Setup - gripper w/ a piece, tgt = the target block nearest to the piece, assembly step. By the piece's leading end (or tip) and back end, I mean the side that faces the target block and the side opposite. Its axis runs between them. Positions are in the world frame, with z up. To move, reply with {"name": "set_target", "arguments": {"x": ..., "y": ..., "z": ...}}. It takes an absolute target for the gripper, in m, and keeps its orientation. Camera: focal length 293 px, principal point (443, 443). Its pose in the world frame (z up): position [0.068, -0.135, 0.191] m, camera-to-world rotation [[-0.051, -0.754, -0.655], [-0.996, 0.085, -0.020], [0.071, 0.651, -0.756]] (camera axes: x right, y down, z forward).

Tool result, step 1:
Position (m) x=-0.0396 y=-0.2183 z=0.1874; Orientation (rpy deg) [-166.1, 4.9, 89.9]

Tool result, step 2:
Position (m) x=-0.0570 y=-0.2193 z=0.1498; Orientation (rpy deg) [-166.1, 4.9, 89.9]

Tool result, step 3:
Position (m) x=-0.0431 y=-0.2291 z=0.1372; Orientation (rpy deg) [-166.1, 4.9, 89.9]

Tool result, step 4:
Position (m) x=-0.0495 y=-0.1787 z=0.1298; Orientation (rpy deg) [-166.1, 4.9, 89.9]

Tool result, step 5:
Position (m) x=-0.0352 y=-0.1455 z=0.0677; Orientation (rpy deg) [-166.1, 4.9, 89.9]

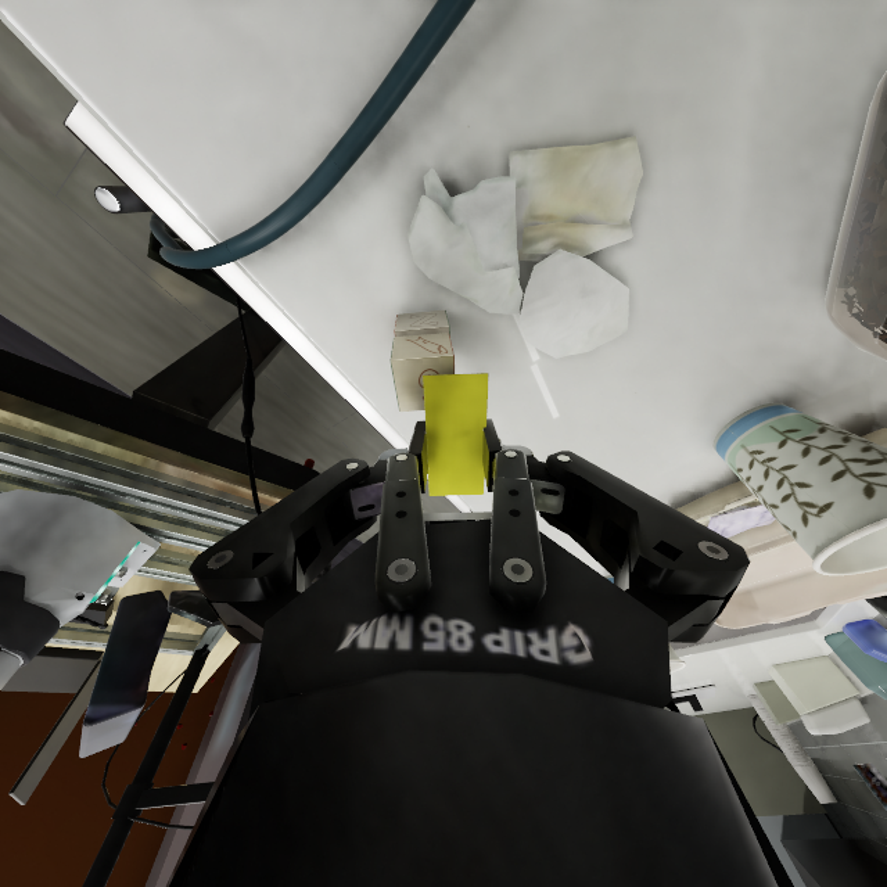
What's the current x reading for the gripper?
-0.0352 m

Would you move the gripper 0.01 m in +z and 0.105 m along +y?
{"name": "set_target", "arguments": {"x": -0.0352, "y": -0.0405, "z": 0.0777}}

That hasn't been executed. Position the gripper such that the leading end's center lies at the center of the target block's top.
{"name": "set_target", "arguments": {"x": -0.0156, "y": -0.1314, "z": 0.0608}}
